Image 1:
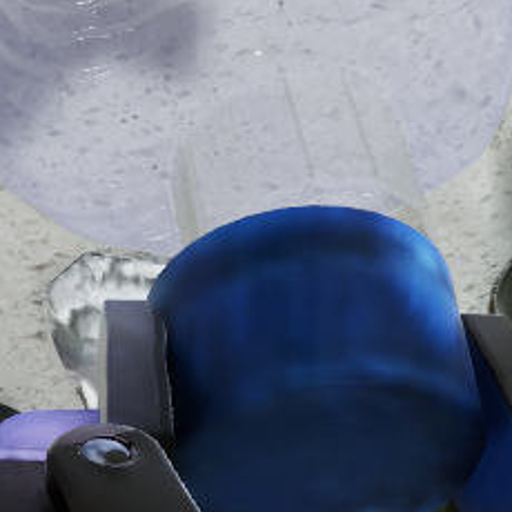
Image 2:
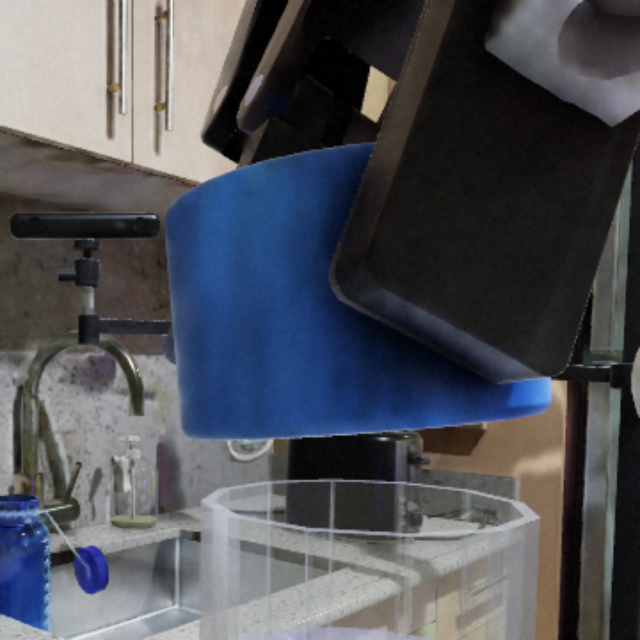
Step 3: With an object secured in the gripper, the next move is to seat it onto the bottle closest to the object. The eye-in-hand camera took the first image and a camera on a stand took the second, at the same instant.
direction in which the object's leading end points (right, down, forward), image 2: [0.09, 1.00, 0.04]
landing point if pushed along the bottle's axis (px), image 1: (286, 259)
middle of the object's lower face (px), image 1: (297, 303)
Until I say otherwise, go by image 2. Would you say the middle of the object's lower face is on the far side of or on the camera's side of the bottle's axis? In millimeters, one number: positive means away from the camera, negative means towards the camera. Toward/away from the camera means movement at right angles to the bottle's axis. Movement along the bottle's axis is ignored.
+5
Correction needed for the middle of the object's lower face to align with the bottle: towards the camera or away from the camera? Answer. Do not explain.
towards
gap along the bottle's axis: 8 mm
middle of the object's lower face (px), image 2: (360, 426)
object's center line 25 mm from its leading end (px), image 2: (343, 212)
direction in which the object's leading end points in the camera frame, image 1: [-0.01, -0.73, 0.69]
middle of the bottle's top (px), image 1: (317, 270)
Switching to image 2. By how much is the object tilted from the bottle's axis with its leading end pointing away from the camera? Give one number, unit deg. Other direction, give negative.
-1
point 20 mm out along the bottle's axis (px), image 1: (346, 382)
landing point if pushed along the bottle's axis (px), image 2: (358, 494)
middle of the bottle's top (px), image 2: (362, 502)
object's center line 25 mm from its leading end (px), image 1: (319, 465)
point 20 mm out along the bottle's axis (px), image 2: (367, 321)
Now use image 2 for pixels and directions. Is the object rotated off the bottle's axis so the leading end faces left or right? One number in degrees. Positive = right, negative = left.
+6
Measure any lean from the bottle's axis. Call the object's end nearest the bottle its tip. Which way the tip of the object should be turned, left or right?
It should be turned to the left.
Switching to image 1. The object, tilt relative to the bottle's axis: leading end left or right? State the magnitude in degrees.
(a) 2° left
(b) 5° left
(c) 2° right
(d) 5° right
d
